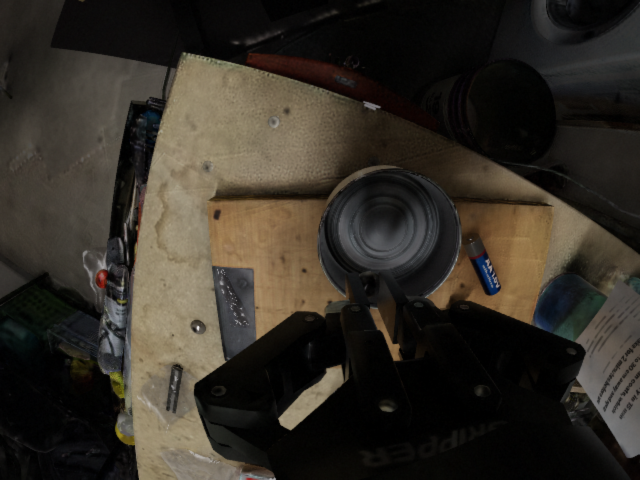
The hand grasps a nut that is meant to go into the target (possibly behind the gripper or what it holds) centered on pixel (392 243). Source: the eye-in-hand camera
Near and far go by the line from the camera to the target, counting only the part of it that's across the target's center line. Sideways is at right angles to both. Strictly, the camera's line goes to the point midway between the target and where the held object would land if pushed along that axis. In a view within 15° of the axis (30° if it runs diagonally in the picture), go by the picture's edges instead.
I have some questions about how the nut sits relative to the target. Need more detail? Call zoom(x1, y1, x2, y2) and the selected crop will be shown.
zoom(230, 20, 530, 320)
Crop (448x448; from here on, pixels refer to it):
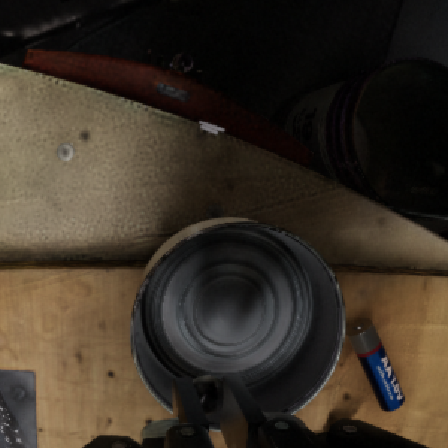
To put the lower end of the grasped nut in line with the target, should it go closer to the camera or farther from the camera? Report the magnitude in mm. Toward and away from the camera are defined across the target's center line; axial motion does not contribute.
9.0 mm closer
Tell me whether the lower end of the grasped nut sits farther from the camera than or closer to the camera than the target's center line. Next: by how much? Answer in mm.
9.0 mm farther
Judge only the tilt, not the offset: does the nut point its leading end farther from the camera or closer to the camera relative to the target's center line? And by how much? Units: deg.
2 degrees farther
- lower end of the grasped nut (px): (205, 394)
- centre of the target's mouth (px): (242, 334)
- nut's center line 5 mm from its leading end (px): (208, 399)
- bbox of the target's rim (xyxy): [133, 224, 342, 428]
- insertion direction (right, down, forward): [0.02, -0.32, 0.95]
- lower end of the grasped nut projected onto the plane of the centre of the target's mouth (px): (200, 373)
